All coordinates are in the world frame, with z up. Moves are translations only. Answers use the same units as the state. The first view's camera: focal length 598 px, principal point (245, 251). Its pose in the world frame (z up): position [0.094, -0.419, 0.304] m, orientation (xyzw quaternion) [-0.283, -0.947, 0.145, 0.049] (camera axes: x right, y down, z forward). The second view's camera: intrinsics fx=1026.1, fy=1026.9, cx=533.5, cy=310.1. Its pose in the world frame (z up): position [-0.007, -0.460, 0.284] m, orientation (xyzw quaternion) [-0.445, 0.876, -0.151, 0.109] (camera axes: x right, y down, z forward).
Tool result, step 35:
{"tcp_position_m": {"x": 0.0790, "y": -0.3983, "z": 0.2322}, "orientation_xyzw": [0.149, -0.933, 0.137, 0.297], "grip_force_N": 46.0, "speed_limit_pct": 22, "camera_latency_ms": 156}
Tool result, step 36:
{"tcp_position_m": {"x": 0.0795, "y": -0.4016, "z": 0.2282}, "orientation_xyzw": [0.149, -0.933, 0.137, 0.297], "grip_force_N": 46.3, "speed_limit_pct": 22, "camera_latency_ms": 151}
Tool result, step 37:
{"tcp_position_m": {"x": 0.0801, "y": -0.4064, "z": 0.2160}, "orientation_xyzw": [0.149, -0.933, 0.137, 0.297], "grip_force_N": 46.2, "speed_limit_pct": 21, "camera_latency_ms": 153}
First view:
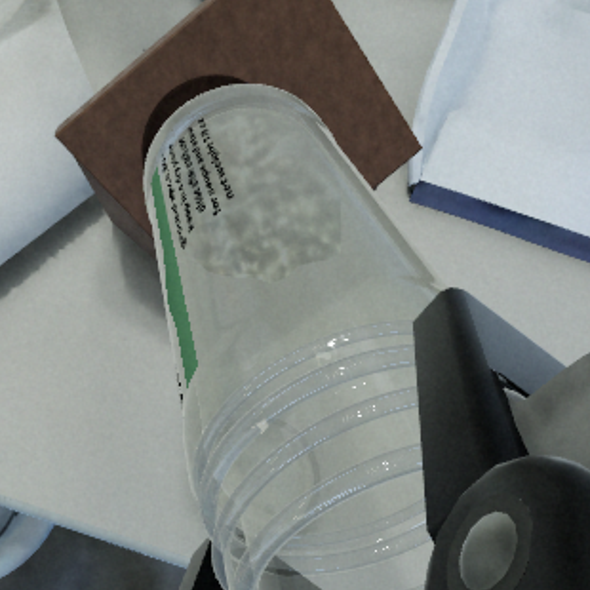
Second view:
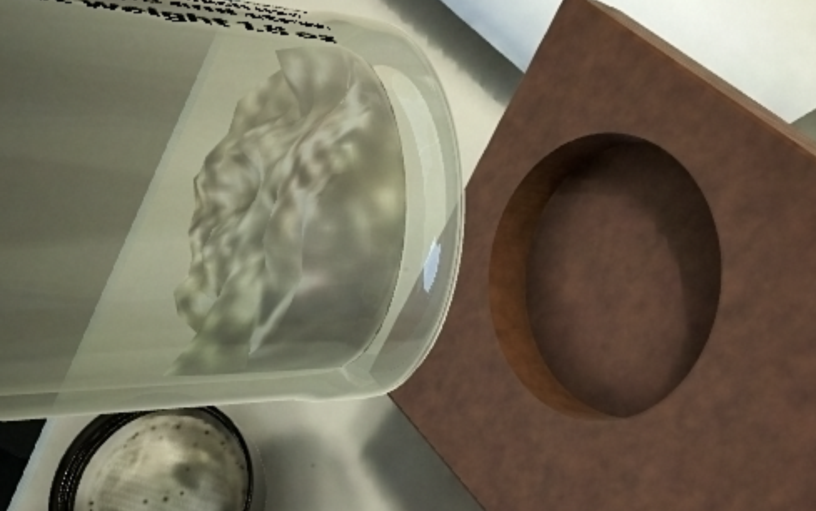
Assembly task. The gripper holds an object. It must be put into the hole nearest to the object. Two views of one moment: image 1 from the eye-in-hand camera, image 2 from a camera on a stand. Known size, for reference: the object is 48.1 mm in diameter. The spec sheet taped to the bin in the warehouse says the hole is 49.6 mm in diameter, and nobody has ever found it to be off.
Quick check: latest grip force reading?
46.2 N
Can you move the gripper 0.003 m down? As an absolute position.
{"x": 0.0801, "y": -0.4064, "z": 0.2130}
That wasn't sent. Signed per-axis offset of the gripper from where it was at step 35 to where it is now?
{"x": 0.0011, "y": -0.0081, "z": -0.0162}
